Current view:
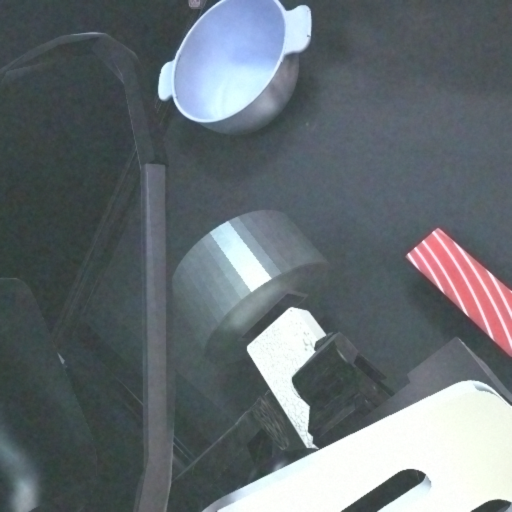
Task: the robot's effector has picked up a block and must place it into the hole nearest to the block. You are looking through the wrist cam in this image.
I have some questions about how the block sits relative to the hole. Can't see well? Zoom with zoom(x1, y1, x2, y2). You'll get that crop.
zoom(200, 250, 350, 400)
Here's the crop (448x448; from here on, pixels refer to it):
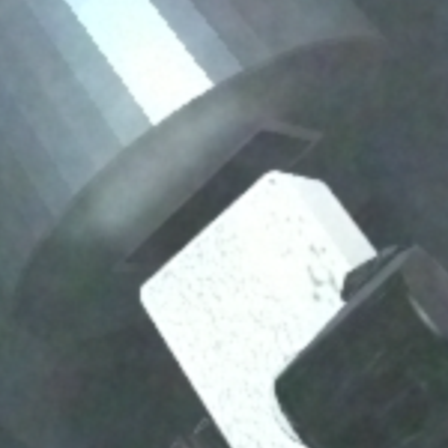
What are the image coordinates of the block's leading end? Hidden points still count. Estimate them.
(228, 232)
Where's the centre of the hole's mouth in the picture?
(220, 200)
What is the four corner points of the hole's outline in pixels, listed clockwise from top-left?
(121, 263), (261, 128), (314, 141), (184, 263)
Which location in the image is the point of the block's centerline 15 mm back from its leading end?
(272, 296)
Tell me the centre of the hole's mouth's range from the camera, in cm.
22.6 cm
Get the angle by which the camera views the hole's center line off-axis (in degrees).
70
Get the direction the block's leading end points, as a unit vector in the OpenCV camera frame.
[-0.52, -0.70, 0.49]
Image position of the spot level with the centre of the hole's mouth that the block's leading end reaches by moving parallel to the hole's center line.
(205, 198)
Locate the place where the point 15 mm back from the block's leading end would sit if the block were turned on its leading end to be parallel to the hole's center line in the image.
(273, 295)
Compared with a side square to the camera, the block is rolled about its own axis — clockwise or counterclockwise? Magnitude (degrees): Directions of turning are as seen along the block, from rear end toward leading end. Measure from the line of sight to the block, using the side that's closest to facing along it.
20 deg counterclockwise
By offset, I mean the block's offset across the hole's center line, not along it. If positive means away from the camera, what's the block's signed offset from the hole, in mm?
-6 mm
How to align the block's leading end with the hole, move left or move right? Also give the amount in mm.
2 mm right
